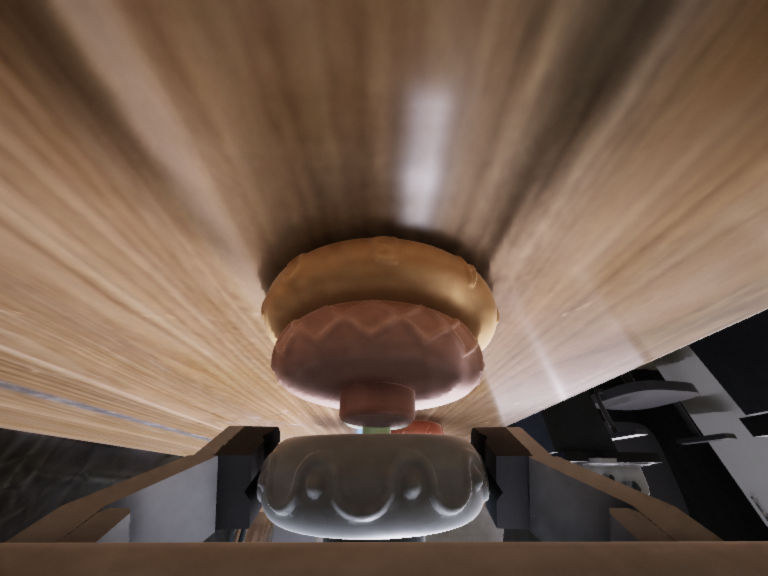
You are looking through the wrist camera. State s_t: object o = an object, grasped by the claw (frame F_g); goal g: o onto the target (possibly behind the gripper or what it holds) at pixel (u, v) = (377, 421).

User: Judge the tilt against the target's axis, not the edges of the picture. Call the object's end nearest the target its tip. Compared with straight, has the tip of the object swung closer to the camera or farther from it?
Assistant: closer
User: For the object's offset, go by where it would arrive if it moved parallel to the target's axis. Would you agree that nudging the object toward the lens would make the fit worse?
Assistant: Yes
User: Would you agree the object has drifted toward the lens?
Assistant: Yes
